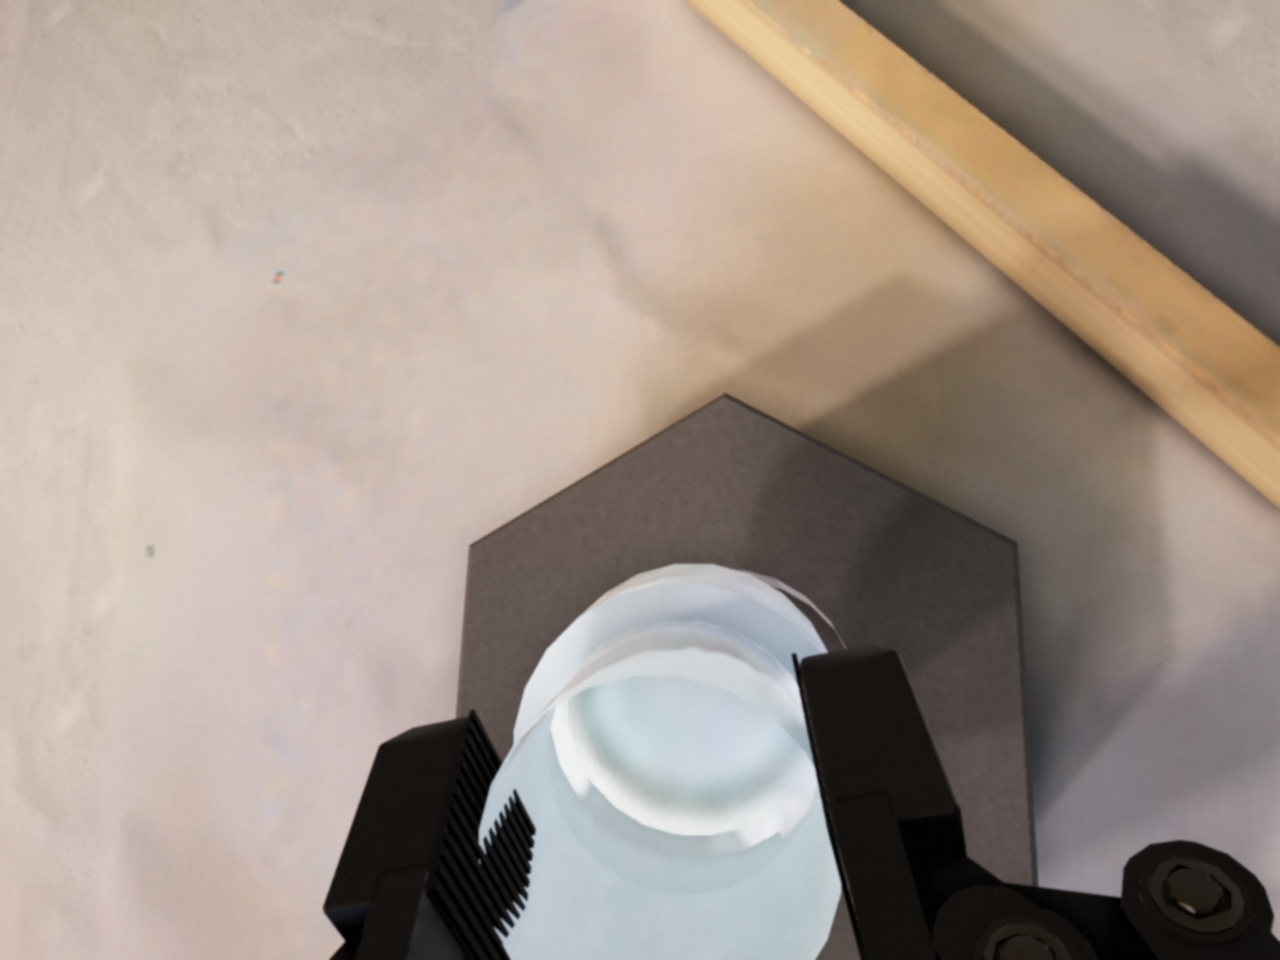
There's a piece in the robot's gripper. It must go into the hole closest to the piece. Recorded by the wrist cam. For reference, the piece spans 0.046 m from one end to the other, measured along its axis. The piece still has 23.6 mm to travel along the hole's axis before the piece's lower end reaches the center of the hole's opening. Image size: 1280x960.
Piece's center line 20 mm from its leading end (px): (680, 759)
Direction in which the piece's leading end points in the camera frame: [0.13, -0.04, 0.99]
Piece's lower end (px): (693, 706)
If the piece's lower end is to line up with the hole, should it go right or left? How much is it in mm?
0.1 mm left
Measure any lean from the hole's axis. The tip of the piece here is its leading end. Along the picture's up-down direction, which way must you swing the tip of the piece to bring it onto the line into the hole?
Downward
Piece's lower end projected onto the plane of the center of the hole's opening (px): (721, 705)
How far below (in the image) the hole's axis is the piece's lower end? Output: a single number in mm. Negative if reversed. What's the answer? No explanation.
-0.2
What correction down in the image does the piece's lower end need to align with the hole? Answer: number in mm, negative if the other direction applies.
0.2
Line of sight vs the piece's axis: 16.6 degrees
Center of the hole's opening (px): (720, 707)
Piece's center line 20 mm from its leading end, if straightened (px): (659, 708)
